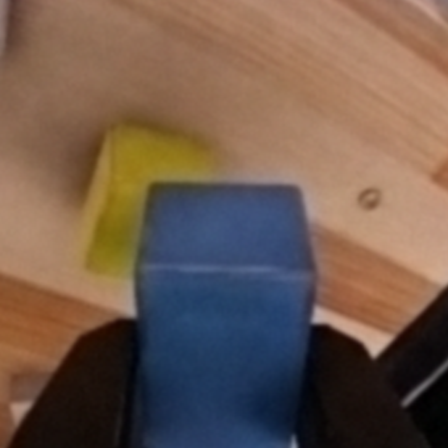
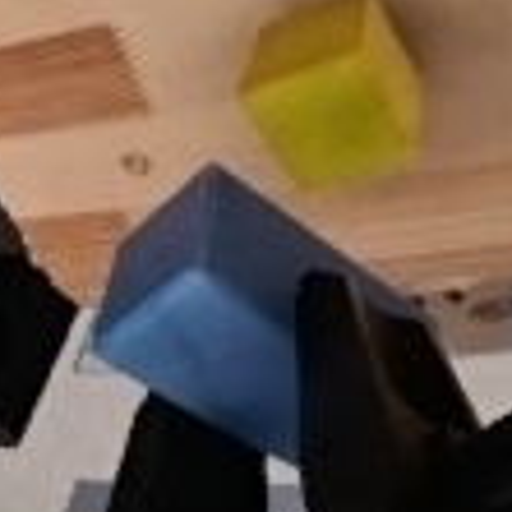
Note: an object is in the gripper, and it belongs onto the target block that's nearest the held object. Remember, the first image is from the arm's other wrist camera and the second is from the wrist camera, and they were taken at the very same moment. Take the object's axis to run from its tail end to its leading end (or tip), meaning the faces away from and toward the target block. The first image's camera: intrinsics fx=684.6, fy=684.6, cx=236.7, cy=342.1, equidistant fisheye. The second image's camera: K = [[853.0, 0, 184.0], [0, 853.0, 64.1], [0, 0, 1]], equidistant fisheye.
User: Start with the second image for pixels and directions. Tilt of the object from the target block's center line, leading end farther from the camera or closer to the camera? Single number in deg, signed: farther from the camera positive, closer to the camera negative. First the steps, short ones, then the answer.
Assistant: Leading end at (284,284)
20 mm back along its center line: (280,363)
If it were straight, that would be at (264,366)
The difference has a component of 5.3 px closer to the camera
At about 3.2 px/mm, that's 5.3 / 3.2 = 1.7 mm
Its tail end leans asin(1.7 / 20) = 5° that way, so its leading end points farther from the camera
Answer: 5
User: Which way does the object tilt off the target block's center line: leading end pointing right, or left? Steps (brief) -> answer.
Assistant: Leading end at (284,284)
20 mm back along its center line: (280,363)
If it were straight, that would be at (264,366)
The difference has a component of 14.6 px right
At about 5.63 px/mm, that's 14.6 / 5.63 = 2.6 mm
Its tail end leans asin(2.6 / 20) = 7° that way, so its leading end points left
Answer: Left
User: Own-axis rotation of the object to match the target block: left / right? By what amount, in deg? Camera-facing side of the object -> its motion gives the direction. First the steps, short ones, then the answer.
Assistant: Across its leading end, its midline runs from (161,201) to (389,353)
Matched to the target block, that would run from (203,175) to (348,372)
So it's rolled about 19° left
Answer: 19° right
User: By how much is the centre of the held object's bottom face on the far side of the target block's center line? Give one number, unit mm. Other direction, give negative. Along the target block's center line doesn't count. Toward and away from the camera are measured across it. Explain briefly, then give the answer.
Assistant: The second image: leading end at (284,284), target block at (326,129)
The first image: leading end at (220,304), target block at (152,238)
Let g be the gap along the axis, d the offset away from the second image's camera, and s the offset to the right in the second image
s ≈ -1.9 mm
In the second image it looks 31.1 mm out along the axis: 0.63 g + 0.78 d + 0.01 s = 31.1
In the first image it looks 15.6 mm out along the axis: 0.61 g - 0.41 d - 0.68 s = 15.6
Solving: g = 32.6 mm, d = 13.6 mm
Answer: 13.6
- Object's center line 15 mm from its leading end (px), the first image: (220,352)
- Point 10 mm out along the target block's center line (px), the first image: (155,263)
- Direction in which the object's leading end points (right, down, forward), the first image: [-0.03, -0.68, 0.73]
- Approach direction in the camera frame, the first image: [-0.16, -0.72, 0.68]
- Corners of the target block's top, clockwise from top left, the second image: (232,95), (357,50), (418,162), (299,197)
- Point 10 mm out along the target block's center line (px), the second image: (320,159)
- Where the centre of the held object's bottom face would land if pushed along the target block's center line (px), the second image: (308,175)
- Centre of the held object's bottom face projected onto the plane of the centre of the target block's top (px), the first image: (200,215)
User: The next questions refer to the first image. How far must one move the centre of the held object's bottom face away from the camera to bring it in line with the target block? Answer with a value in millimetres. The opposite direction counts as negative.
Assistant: 4.7
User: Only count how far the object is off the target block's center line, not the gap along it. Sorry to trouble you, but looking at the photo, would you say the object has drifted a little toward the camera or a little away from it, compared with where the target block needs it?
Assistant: toward
